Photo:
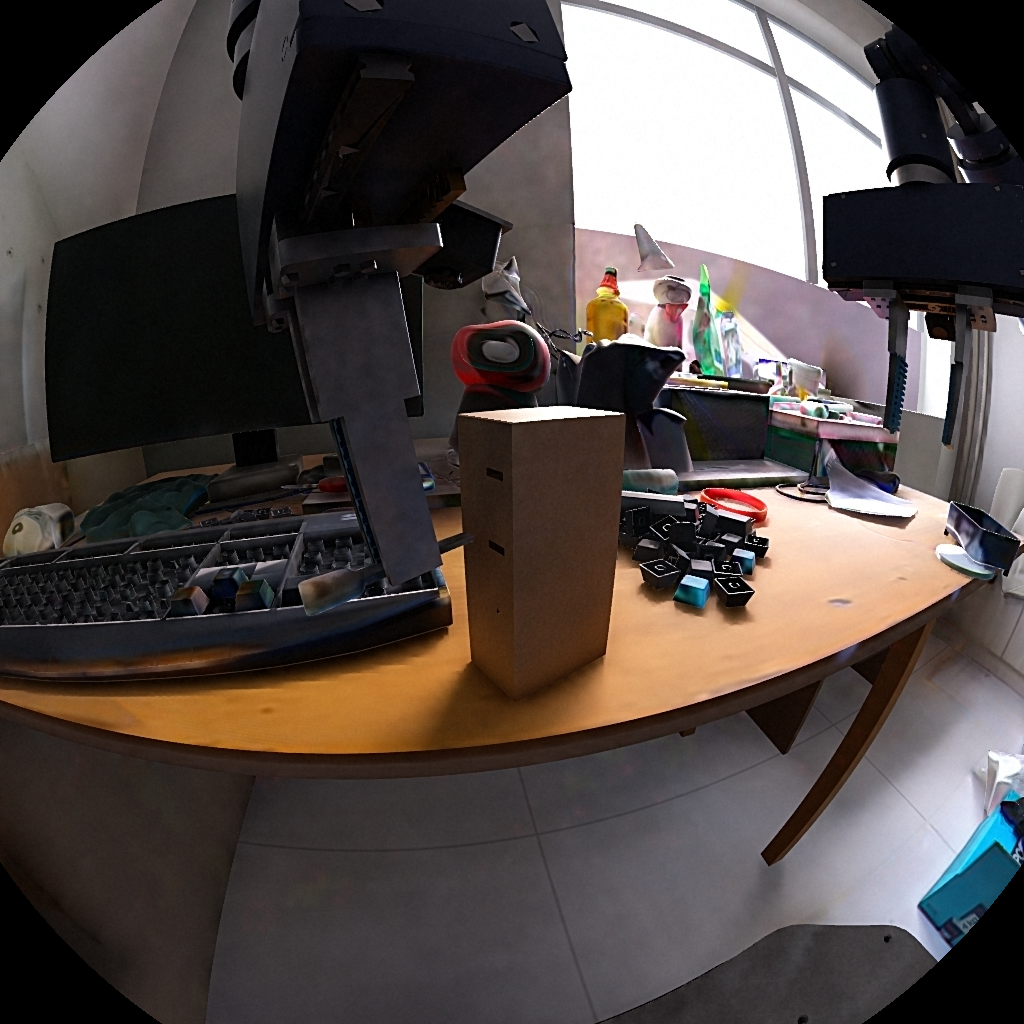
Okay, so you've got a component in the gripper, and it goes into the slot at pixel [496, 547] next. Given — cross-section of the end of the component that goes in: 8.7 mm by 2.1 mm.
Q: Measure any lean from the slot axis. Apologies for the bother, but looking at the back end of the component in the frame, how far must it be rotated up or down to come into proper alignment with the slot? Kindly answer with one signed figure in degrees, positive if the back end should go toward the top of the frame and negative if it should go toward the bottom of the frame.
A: +6°
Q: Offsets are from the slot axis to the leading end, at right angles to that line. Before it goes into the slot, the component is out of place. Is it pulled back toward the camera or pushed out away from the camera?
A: Pushed out
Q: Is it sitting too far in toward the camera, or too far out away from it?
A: Too far out away from it
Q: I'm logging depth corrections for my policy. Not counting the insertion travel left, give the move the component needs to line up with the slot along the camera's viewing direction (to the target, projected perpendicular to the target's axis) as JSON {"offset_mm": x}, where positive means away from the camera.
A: {"offset_mm": -7.0}
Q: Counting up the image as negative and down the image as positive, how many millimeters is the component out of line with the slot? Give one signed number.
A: -6.1 mm
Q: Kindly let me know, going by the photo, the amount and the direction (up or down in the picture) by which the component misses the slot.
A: Up, 6.1 mm
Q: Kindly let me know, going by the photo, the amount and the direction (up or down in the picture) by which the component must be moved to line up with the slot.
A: Down, 6.1 mm
